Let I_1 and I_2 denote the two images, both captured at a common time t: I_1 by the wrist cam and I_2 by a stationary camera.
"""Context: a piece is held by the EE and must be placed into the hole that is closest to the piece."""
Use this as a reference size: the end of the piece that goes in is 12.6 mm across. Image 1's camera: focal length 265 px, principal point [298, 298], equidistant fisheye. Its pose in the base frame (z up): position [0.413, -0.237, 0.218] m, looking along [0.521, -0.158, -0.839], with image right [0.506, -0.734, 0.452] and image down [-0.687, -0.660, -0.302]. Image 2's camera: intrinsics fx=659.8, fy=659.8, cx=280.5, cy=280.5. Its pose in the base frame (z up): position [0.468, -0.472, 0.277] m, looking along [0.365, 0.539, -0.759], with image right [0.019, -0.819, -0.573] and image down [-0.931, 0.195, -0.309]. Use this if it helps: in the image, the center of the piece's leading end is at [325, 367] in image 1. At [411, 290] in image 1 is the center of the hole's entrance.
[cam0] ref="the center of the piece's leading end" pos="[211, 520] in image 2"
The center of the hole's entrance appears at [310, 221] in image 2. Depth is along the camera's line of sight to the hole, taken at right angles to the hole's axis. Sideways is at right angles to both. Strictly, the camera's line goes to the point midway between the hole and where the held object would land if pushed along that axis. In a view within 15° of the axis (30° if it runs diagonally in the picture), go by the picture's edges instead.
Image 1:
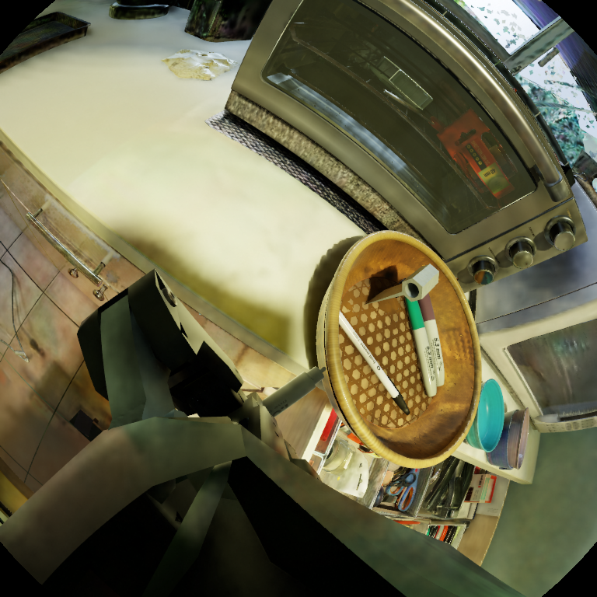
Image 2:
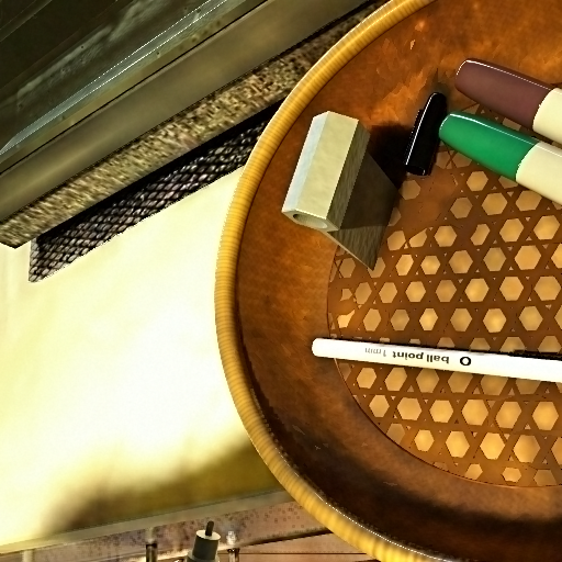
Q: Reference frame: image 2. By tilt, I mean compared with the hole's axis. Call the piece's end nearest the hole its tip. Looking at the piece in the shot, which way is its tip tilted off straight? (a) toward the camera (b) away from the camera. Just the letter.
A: a
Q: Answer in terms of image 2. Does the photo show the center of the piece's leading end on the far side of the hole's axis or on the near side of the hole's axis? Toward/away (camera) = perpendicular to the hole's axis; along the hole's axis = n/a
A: near side
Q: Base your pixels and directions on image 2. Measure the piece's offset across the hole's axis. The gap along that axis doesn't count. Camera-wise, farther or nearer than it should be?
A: Nearer
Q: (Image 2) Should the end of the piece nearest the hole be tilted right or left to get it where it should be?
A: right
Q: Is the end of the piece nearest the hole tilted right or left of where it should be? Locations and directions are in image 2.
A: left
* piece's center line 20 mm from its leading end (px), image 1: [300, 386]
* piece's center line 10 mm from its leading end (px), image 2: [205, 547]
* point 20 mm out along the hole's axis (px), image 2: [294, 267]
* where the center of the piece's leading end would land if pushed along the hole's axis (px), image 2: [312, 219]
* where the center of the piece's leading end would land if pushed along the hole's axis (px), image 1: [415, 292]
